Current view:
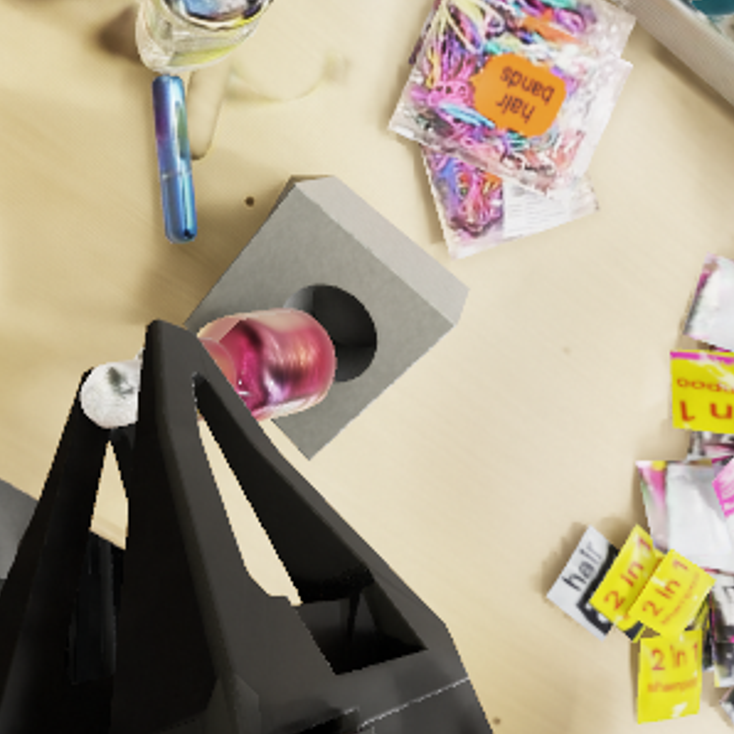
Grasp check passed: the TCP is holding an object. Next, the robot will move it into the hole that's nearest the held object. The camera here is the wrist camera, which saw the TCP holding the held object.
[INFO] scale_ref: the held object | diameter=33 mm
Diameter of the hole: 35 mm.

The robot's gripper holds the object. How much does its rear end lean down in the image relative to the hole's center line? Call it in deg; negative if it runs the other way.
-11
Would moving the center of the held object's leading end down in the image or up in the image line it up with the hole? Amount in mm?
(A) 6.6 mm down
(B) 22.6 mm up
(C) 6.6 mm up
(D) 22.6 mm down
C
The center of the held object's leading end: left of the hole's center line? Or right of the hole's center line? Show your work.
Leading end at [295, 356], hole at [325, 333]
Gap along the axis ≈ 9.9 mm
Pushed straight in, it lands at [305, 347]
Its miss has a component of 20.8 px left
Scale that way ≈ 2.79 px/mm
Offset = 20.8 / 2.79 = 7.5 mm
Answer: Left
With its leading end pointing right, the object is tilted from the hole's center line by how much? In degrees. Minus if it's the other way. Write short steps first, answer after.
Leading end at [295, 356]
50 mm back along its center line: [207, 374]
If it were straight, that would be at [230, 418]
The difference has a component of 27.1 px left
At about 3.38 px/mm, that's 27.1 / 3.38 = 8.0 mm
Its rear end leans asin(8.0 / 50) = 9° that way, so its leading end points right
Answer: +9
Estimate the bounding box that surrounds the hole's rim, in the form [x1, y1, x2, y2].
[279, 284, 377, 382]
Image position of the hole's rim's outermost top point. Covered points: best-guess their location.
[326, 284]
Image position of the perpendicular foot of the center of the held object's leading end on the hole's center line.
[317, 342]
